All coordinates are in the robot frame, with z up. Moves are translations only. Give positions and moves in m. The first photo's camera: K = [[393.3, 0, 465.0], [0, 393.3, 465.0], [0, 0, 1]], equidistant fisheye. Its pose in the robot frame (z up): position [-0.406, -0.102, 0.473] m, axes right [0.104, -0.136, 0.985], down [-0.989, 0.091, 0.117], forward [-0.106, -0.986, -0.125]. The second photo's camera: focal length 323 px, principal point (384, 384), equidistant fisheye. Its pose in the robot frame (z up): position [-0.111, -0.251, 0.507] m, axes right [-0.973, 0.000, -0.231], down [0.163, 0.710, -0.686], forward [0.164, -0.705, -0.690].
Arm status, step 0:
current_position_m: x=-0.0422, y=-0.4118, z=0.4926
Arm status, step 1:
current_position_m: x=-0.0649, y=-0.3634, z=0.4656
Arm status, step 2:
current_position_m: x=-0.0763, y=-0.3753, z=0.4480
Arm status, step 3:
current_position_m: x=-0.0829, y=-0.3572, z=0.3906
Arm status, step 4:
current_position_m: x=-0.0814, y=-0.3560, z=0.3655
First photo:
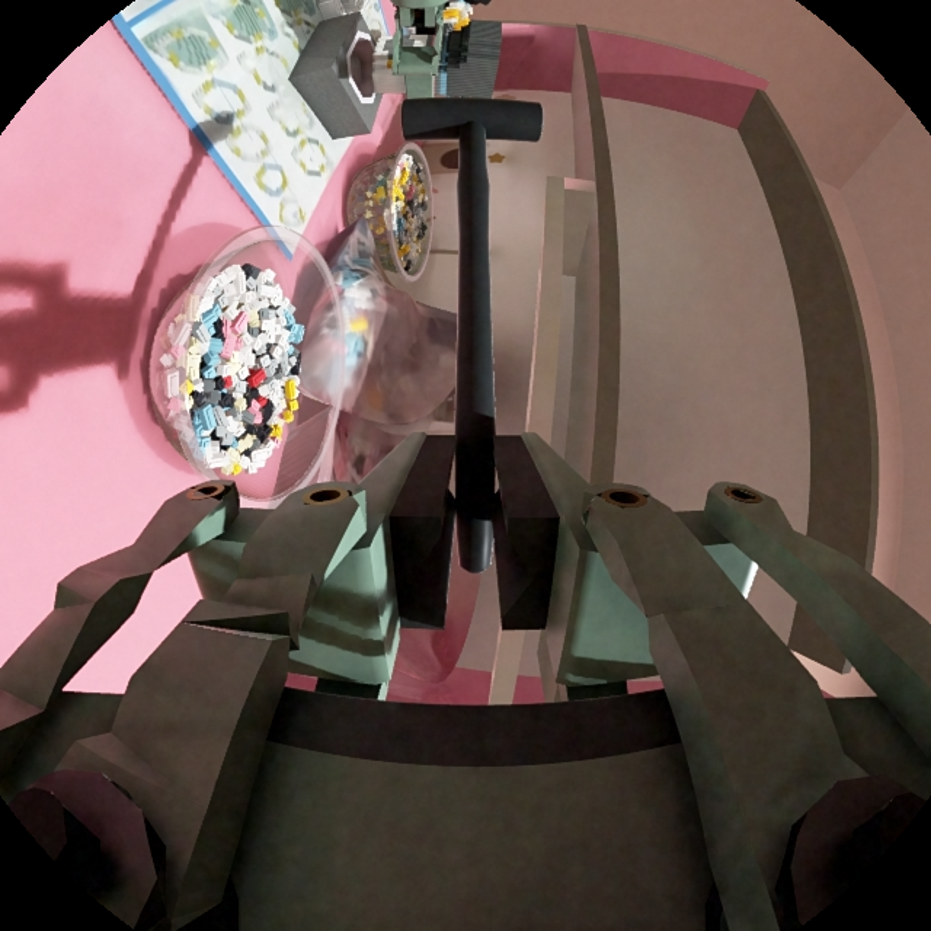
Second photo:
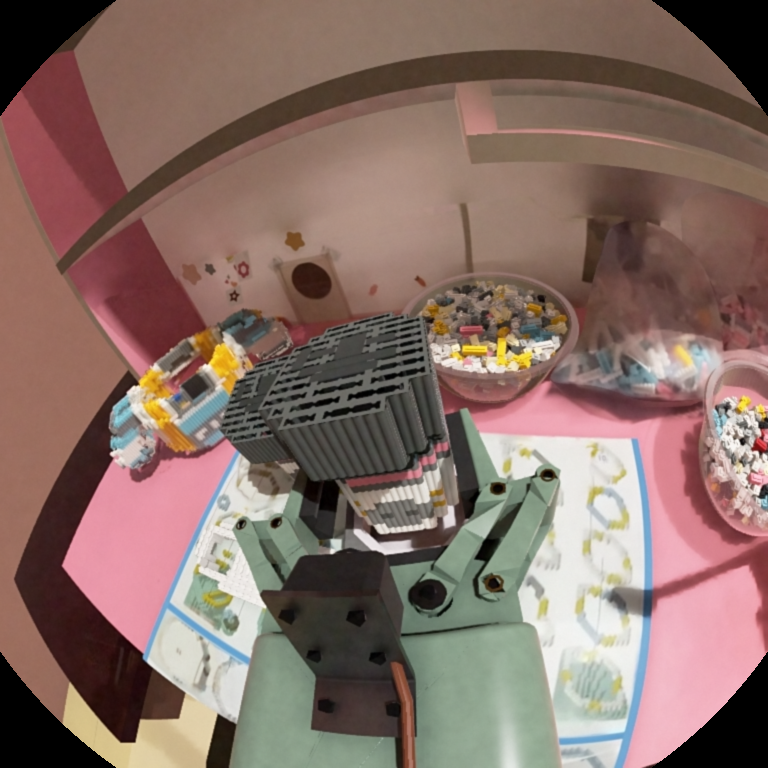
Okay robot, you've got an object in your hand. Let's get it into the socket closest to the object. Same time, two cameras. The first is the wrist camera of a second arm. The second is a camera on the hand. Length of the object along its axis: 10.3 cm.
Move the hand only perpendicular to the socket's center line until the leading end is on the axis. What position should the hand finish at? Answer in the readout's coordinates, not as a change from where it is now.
x=-0.0819, y=-0.3551, z=0.3655
